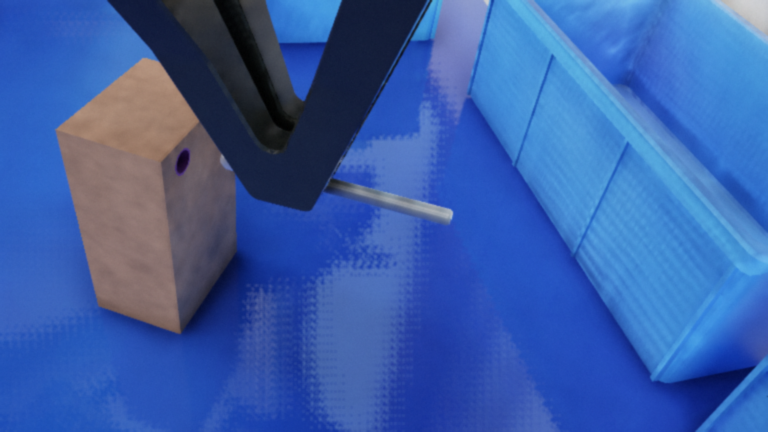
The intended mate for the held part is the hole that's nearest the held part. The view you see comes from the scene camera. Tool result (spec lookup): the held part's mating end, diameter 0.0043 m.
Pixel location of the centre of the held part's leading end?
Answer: [222, 157]
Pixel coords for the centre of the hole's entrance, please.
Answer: [182, 161]
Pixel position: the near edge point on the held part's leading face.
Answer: [218, 155]
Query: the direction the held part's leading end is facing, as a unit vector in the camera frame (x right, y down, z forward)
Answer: [-0.95, -0.26, 0.18]
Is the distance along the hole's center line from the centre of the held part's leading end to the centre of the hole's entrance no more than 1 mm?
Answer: no
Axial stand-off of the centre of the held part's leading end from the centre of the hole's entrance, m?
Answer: 0.0095 m
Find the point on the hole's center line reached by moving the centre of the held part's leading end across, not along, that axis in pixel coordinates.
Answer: [224, 174]
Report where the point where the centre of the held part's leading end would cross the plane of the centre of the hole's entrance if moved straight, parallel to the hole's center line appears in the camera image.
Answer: [180, 144]
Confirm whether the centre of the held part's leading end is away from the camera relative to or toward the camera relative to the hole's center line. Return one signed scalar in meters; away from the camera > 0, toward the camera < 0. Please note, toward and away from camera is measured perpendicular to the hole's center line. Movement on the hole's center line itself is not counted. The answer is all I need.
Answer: -0.0037
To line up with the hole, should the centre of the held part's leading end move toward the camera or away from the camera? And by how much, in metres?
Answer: 0.0037 m away
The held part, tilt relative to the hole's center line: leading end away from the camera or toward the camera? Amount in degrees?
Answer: 3 deg away
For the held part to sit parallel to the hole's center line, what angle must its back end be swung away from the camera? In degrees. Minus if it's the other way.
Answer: 3
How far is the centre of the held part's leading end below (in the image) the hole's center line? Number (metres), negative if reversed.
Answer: -0.0033
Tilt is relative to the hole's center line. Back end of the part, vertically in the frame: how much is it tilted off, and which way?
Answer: 2°, up
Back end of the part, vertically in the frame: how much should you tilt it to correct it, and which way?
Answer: 2°, down
